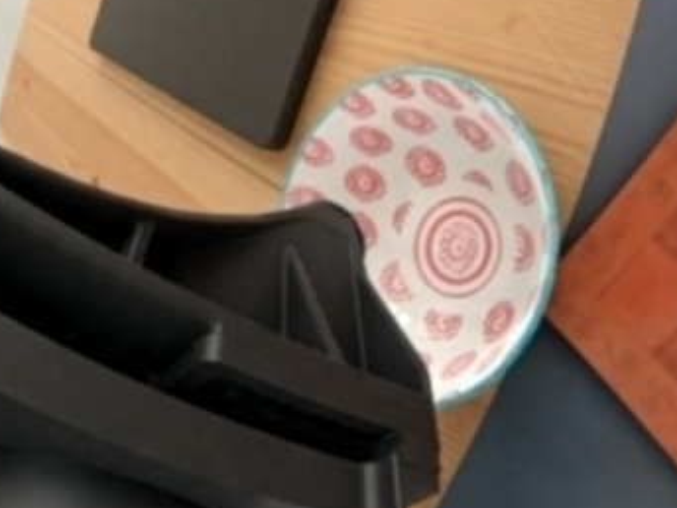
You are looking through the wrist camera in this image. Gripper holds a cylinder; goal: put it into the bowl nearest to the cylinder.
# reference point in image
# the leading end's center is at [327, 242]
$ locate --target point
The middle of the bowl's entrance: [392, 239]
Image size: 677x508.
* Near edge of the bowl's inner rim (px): [548, 240]
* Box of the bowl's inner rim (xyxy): [280, 76, 548, 403]
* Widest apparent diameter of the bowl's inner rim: 328 px
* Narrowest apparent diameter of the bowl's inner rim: 266 px
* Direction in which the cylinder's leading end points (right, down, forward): [0.48, -0.09, 0.87]
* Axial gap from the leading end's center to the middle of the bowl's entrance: 23.9 mm
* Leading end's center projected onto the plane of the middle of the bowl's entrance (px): [374, 244]
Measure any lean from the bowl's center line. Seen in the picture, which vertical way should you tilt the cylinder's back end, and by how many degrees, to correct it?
Up, 15°
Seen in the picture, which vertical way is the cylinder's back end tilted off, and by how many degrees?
Down, 15°
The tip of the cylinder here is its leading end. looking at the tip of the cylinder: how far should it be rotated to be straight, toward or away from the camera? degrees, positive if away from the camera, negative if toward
-12°
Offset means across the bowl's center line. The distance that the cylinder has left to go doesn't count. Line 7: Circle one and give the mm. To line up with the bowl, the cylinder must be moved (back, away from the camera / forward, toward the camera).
Forward, toward the camera, 8.0 mm
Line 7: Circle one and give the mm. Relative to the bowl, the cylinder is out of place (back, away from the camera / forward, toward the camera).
Back, away from the camera, 8.0 mm
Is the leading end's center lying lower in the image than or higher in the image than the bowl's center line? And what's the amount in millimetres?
1.7 mm lower
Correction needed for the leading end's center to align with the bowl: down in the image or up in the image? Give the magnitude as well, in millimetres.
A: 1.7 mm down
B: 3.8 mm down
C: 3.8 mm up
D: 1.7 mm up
D
